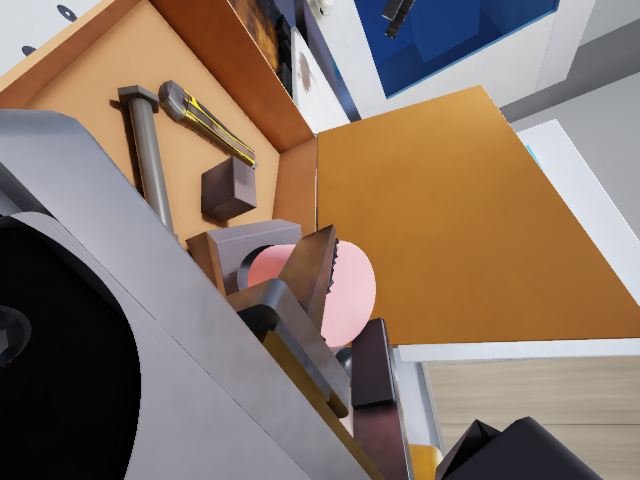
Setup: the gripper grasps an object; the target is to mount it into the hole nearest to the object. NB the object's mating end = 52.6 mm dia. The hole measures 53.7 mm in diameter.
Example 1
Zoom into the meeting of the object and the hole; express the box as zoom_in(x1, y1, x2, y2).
zoom_in(200, 160, 370, 330)
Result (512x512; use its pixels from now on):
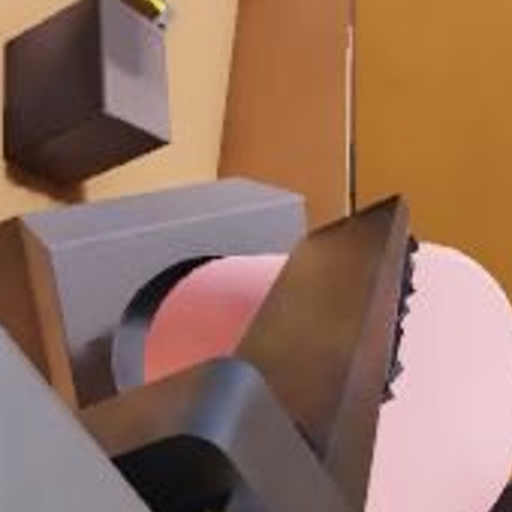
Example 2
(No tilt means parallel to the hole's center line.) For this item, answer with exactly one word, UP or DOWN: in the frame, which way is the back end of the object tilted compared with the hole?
UP
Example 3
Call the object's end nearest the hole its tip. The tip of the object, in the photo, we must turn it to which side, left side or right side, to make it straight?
right
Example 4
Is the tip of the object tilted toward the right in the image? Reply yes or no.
no
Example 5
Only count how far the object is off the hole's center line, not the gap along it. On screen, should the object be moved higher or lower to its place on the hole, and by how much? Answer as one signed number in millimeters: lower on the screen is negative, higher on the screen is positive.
-6.1 mm
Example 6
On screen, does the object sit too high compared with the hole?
Yes
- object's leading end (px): (241, 355)
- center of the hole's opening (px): (206, 345)
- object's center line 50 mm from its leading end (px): (352, 385)
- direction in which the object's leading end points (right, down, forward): [-0.59, 0.01, 0.81]
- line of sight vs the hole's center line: 27.9 degrees
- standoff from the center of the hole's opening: 27.1 mm
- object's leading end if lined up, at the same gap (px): (242, 377)
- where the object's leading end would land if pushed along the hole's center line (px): (204, 325)
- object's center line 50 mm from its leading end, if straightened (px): (339, 433)
